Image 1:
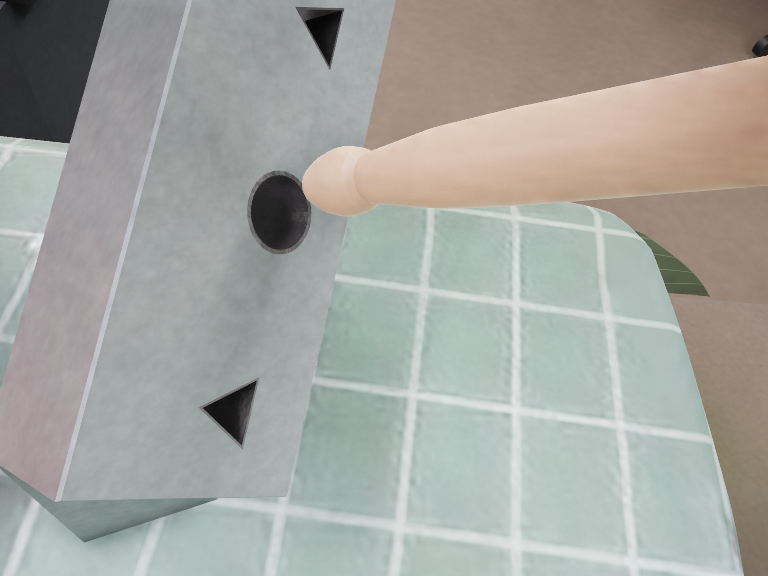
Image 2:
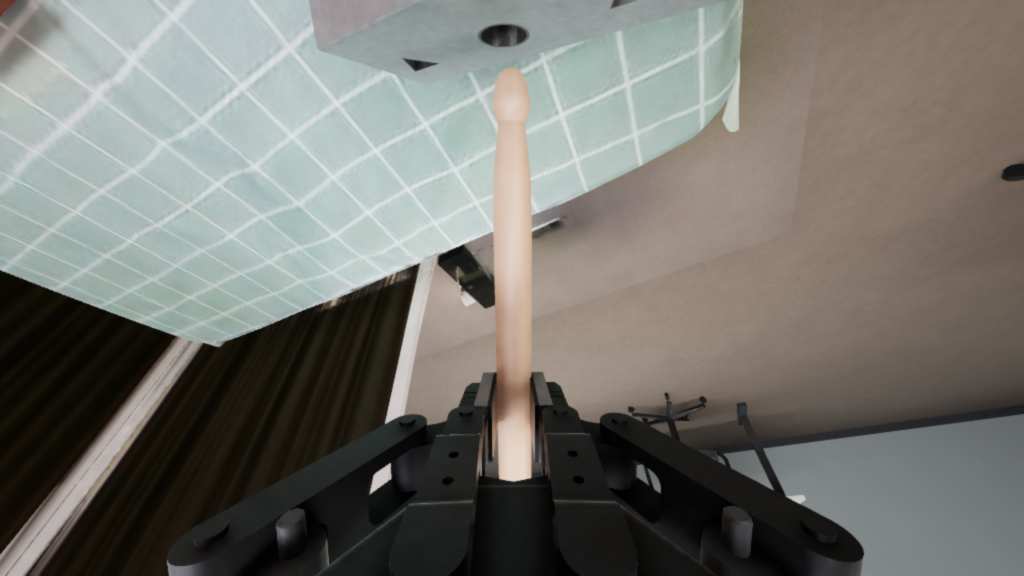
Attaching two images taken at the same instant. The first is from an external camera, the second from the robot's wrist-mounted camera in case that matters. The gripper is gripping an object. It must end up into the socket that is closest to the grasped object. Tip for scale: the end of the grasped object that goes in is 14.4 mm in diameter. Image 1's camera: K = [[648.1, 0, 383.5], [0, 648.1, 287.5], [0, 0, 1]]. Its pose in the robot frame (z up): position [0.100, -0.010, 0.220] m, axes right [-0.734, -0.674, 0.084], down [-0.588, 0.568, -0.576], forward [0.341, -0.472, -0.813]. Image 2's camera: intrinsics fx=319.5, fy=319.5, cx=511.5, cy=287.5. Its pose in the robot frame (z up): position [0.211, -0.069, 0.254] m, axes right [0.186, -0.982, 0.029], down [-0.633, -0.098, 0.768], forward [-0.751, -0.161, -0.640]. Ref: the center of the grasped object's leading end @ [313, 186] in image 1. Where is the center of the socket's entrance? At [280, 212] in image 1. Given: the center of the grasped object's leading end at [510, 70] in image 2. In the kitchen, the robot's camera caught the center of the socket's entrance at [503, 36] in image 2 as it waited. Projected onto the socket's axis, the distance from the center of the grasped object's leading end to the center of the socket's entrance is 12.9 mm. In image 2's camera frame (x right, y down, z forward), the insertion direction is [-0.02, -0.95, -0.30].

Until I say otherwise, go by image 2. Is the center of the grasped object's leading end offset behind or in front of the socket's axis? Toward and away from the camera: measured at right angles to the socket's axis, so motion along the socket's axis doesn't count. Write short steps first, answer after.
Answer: Image 2: leading end at [510, 70], socket at [503, 36]
Image 1: leading end at [313, 186], socket at [280, 212]
Let g be the gap along the axis, d the offset away from image 2's camera, and s the offset to the right in image 2
s ≈ 2.4 mm
In image 2 it looks 10.1 mm out along the axis: 0.93 g + 0.36 d = 10.1
In image 1 it looks -5.8 mm across the axis (down is positive): 0.78 d - 0.62 s = -5.8
Solving: g = 13.0 mm, d = -5.5 mm
So: in front

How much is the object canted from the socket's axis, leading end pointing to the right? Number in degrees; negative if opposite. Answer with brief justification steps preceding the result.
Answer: Leading end at [510, 70]
50 mm back along its center line: [512, 208]
If it were straight, that would be at [513, 208]
The difference has a component of 1.6 px to the left
At about 2.42 px/mm, that's 1.6 / 2.42 = 0.7 mm
Its back end leans asin(0.7 / 50) = 1° that way, so its leading end points to the right
So: 1

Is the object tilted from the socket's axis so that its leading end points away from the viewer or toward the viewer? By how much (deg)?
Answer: 5° away

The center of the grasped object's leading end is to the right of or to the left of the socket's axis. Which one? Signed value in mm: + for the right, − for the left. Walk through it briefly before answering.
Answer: Leading end at [510, 70], socket at [503, 36]
Gap along the axis ≈ 12.9 mm
Pushed straight in, it lands at [510, 29]
Its miss has a component of 6.5 px to the right
Scale that way ≈ 2.71 px/mm
Offset = 6.5 / 2.71 = 2.4 mm
So: 2.4
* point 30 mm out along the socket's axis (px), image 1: [376, 213]
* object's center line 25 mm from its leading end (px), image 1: [396, 174]
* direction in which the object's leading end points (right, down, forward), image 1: [-0.71, -0.02, 0.70]
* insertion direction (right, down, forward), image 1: [-0.76, -0.08, 0.65]
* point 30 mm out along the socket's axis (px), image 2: [506, 124]
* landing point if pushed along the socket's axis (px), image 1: [275, 187]
